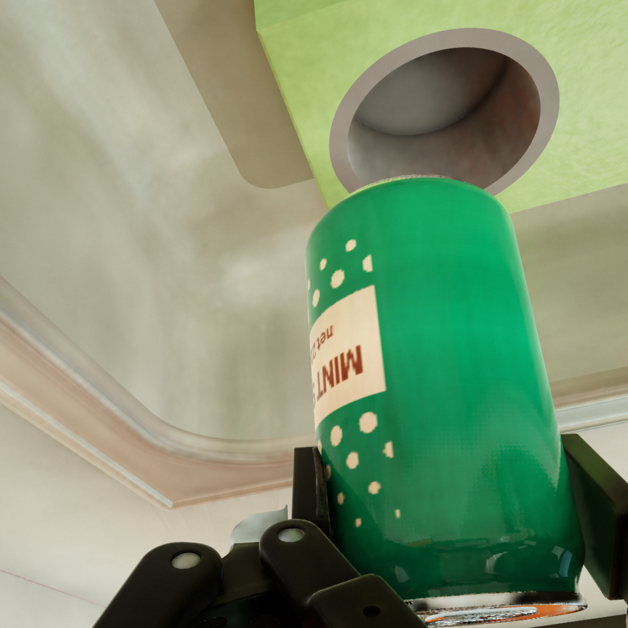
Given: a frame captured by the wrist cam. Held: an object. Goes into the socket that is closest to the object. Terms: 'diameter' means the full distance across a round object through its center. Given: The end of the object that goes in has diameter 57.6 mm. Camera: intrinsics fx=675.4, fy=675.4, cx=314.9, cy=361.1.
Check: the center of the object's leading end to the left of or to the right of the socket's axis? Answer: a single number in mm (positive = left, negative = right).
+17.6
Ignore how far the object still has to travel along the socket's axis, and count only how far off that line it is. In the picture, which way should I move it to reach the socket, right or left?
right
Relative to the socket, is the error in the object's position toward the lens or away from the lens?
Toward the lens
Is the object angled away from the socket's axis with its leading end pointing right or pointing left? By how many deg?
right, 4 degrees
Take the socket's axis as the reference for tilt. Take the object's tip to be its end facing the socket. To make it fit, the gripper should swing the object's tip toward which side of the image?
Left
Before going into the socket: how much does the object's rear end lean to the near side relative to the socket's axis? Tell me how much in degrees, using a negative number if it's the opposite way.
-6
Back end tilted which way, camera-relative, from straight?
Away from the camera.
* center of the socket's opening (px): (442, 136)
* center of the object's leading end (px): (404, 230)
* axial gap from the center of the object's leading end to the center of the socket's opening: 42.5 mm
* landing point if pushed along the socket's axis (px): (382, 130)
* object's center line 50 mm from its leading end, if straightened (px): (437, 382)
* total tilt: 7 degrees
